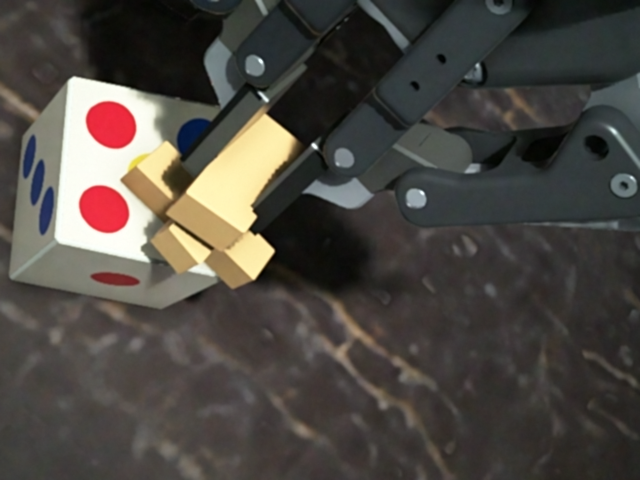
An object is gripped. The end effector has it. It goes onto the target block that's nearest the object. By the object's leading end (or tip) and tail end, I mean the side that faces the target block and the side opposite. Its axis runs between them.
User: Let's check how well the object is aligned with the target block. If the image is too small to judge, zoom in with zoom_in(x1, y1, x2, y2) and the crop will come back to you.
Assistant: zoom_in(110, 60, 380, 330)
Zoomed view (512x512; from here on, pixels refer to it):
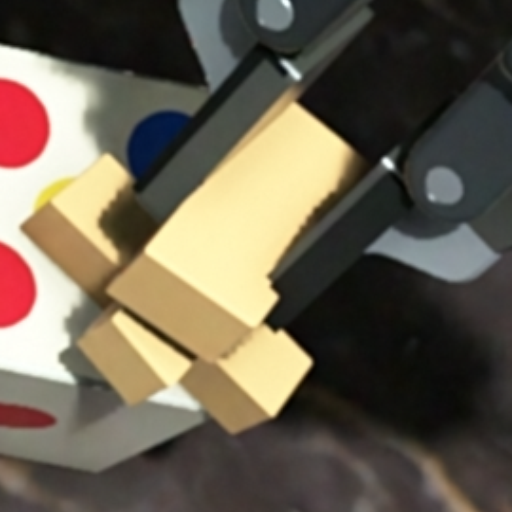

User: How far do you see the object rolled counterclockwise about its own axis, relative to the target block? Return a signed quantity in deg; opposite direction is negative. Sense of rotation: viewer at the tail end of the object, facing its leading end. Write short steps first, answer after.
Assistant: Across its leading end, its midline runs from (173, 207) to (268, 289)
Matched to the target block, that would run from (175, 205) to (266, 291)
So it's rolled about 3° counterclockwise
Answer: 3

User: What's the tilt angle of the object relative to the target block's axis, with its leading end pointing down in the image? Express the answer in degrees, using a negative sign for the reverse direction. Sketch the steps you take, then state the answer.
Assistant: Leading end at (221, 248)
10 mm back along its center line: (250, 220)
If it were straight, that would be at (251, 228)
The difference has a component of 8.6 px up in the image
At about 6.8 px/mm, that's 8.6 / 6.8 = 1.3 mm
Its tail end leans asin(1.3 / 10) = 7° that way, so its leading end points down in the image
Answer: 7
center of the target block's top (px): (228, 258)
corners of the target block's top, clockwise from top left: (280, 138), (339, 201), (173, 387), (107, 321)
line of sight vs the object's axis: 35°
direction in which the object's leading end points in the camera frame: [-0.49, 0.35, 0.80]
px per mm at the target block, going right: 6.3
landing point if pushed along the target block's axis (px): (212, 253)
